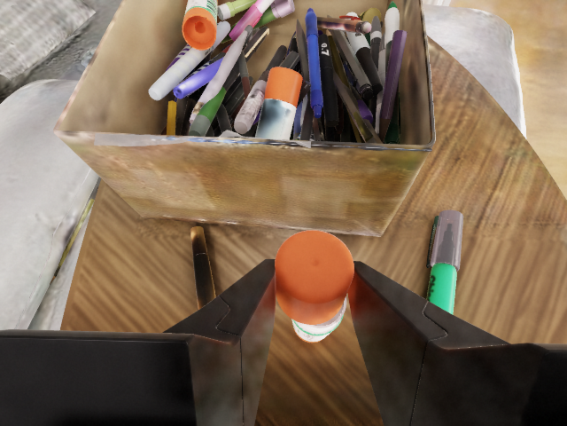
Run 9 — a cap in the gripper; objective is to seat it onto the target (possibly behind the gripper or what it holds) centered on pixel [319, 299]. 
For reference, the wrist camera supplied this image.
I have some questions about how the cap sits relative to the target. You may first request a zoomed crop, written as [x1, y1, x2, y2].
[240, 250, 370, 380]
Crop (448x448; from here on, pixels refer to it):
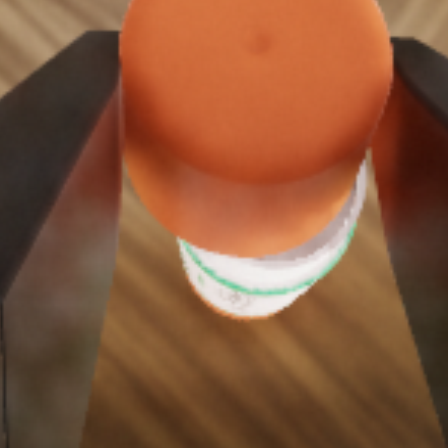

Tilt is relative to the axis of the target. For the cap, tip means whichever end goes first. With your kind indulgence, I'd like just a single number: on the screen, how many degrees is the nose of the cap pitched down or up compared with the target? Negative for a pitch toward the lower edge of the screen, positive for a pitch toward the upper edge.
-11°

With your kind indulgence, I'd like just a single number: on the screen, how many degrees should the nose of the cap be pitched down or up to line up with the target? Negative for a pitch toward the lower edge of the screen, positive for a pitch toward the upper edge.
+11°

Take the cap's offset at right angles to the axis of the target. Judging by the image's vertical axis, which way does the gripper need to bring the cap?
Down

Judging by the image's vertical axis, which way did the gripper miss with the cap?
Up
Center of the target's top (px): (271, 168)
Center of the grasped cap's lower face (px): (240, 137)
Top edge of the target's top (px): (267, 74)
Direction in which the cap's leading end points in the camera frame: [0.01, 0.58, 0.81]
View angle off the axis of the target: 10°

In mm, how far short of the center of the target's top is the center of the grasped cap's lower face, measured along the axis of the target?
Can't tell exactly from nearly end-on: roughly 7 to 22 mm. A side view would settle it.
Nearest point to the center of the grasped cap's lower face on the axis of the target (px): (278, 145)
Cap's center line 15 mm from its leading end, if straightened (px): (244, 106)
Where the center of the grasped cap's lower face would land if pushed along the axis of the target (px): (236, 161)
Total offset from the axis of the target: 4.3 mm
